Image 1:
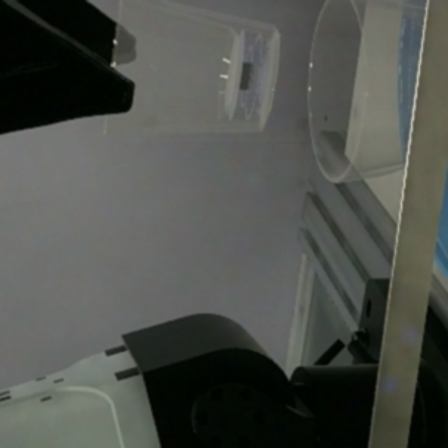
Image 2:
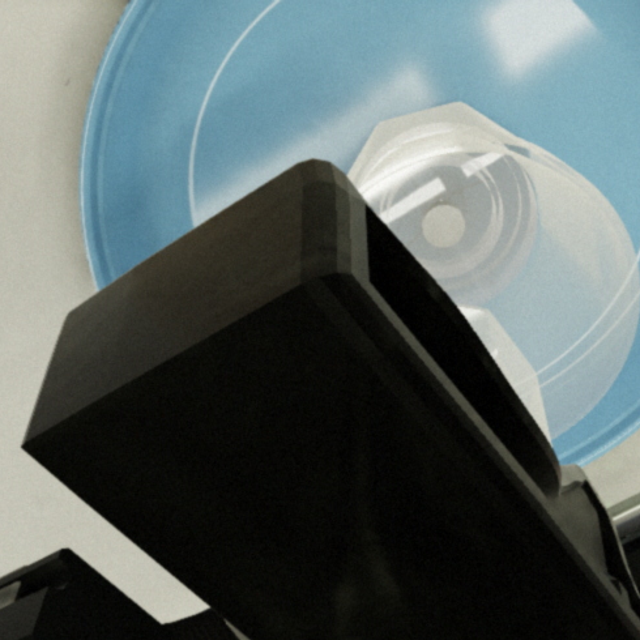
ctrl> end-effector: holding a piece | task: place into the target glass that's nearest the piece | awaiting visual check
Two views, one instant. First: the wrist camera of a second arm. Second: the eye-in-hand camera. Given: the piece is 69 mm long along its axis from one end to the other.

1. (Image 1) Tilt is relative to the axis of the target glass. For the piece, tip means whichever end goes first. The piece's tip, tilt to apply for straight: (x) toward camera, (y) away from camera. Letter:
y

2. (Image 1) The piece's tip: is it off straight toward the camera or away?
Toward, by 7°.

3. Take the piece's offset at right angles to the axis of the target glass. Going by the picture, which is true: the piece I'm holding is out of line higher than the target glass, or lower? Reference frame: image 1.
higher

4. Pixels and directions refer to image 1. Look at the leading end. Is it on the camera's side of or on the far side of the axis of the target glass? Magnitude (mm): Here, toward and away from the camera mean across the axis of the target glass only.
far side, 10.9 mm

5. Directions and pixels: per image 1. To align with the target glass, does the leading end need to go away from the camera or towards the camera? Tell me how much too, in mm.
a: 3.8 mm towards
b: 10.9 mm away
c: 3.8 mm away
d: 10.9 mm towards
d

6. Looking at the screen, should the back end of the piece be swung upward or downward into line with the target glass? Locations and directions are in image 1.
downward
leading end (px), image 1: [269, 78]
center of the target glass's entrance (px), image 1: [335, 87]
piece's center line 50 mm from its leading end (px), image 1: [155, 67]
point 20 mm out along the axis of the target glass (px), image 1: [288, 88]
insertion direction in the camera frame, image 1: [1.00, -0.03, 0.00]
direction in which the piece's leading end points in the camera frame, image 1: [0.99, 0.12, -0.09]
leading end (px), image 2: [429, 391]
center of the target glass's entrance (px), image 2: [466, 319]
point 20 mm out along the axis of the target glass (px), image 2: [476, 355]
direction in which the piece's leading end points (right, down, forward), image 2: [0.17, -0.55, 0.81]
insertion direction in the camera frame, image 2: [0.00, -0.55, 0.84]
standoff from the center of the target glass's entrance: 25.5 mm
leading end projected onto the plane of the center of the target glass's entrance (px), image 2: [422, 342]
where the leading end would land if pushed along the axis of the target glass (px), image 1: [328, 76]

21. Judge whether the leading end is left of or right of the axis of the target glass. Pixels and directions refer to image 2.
left
